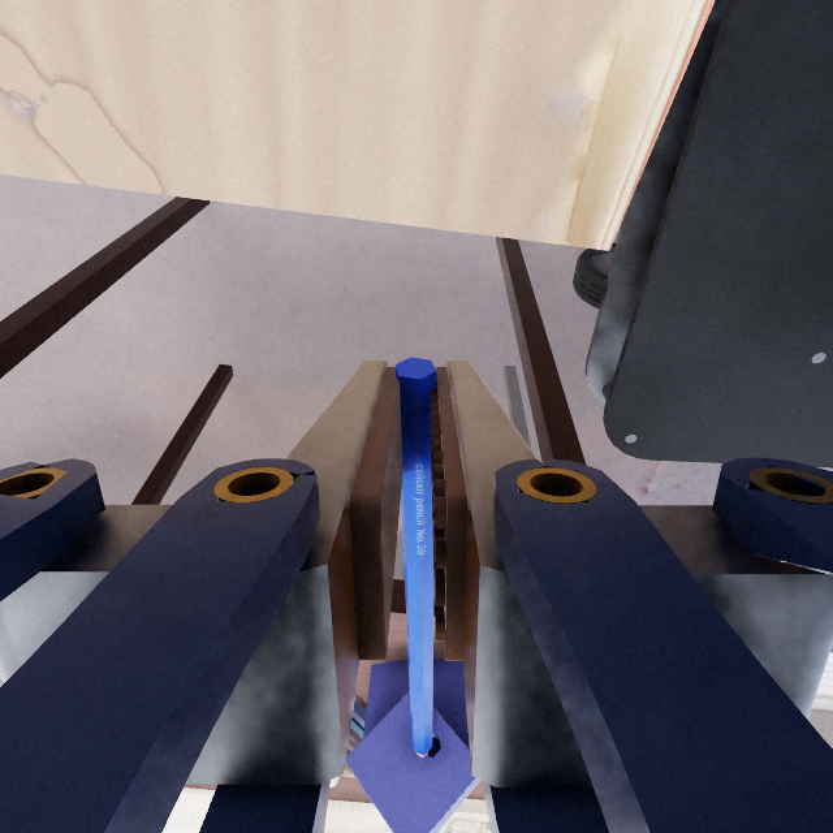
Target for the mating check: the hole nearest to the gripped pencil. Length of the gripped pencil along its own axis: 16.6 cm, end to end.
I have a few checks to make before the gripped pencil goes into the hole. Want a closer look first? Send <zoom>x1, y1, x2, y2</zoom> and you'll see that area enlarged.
<zoom>360, 690, 500, 830</zoom>
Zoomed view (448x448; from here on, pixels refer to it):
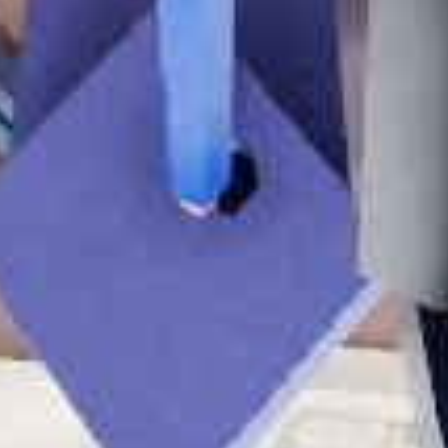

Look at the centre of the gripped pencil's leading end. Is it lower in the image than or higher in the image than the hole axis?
Lower

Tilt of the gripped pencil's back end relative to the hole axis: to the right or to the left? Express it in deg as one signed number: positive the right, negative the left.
8

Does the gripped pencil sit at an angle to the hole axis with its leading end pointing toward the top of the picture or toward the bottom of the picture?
Down

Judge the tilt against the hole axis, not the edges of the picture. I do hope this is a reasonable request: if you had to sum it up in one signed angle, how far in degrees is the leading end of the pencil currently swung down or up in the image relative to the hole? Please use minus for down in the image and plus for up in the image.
-15°

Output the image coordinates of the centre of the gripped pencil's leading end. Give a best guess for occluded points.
(198, 214)

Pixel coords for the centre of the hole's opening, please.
(223, 172)

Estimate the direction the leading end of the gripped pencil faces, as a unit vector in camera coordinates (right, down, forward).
[0.01, 0.80, 0.60]

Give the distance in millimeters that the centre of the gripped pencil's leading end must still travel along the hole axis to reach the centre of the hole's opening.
Unclear from nearly end-on: roughly 0 to 7 mm. A look from the side would settle it.

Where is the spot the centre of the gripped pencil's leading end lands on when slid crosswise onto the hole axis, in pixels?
(221, 171)

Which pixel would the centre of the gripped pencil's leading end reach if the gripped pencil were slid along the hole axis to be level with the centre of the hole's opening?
(200, 215)

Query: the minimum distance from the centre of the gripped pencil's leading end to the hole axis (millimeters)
5.0

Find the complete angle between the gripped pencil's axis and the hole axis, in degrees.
17
